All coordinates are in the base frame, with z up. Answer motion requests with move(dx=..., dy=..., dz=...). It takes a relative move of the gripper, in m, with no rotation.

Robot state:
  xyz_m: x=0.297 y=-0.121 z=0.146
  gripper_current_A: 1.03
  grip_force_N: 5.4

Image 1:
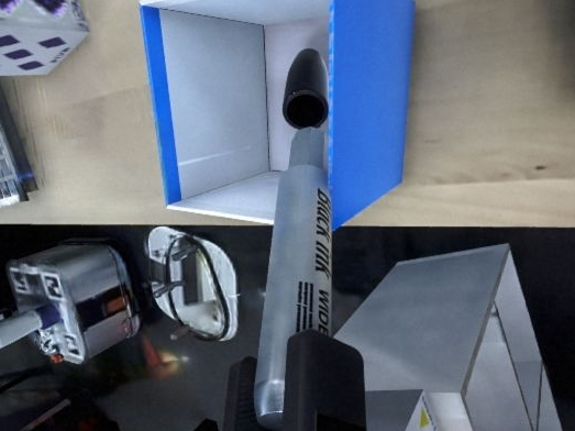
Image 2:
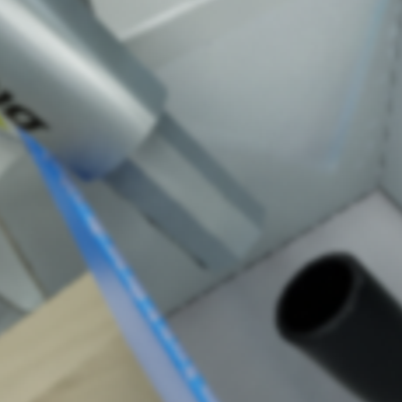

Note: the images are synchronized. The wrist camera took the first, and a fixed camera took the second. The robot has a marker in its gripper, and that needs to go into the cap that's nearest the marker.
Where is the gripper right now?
x=0.297 y=-0.121 z=0.146
